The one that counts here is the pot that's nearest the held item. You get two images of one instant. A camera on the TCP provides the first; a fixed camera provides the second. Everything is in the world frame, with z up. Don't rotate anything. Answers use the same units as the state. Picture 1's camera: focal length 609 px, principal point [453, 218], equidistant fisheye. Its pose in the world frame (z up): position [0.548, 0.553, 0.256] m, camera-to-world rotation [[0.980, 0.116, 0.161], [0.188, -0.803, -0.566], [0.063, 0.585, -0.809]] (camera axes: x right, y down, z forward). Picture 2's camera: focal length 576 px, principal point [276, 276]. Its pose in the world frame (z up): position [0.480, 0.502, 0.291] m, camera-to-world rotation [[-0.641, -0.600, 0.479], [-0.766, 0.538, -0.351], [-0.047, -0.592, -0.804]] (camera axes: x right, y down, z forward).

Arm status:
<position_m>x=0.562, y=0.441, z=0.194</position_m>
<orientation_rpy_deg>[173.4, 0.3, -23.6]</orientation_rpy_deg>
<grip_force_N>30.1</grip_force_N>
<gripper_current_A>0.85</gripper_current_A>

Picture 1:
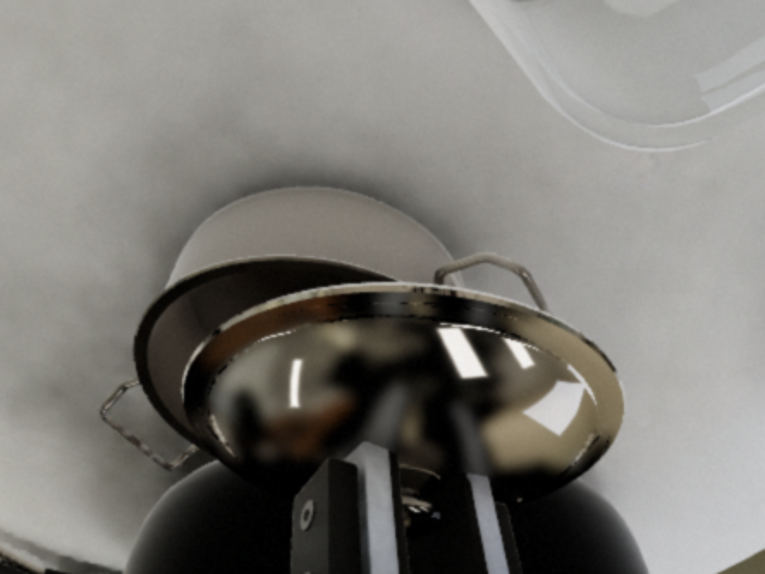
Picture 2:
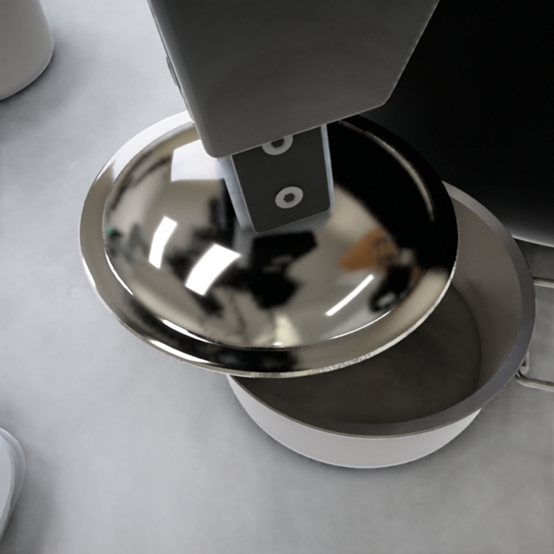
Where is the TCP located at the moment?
x=0.562, y=0.441, z=0.194
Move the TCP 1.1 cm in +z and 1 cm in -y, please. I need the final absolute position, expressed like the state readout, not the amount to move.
x=0.562, y=0.431, z=0.205
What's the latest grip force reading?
30.1 N
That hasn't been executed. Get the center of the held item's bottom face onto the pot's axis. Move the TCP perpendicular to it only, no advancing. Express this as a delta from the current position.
x=-0.022, y=-0.013, z=0.000
